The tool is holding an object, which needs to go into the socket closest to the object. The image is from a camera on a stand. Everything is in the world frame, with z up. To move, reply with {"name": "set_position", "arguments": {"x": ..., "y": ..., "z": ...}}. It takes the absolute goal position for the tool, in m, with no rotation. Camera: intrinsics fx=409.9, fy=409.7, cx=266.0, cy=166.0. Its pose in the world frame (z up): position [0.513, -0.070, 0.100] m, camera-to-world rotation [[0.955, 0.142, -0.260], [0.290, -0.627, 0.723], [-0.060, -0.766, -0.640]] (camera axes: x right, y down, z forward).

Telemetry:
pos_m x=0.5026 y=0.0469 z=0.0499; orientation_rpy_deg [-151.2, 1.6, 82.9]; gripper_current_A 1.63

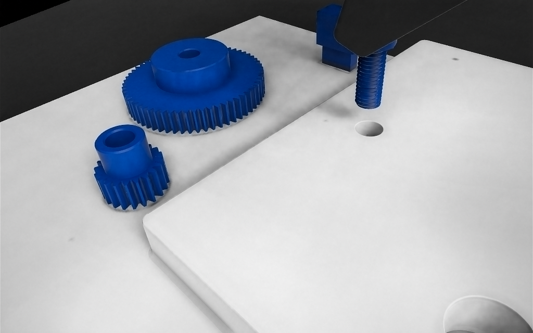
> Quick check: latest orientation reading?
[-151.2, 1.6, 82.9]
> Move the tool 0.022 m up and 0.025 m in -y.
{"name": "set_position", "arguments": {"x": 0.5026, "y": 0.0219, "z": 0.0719}}
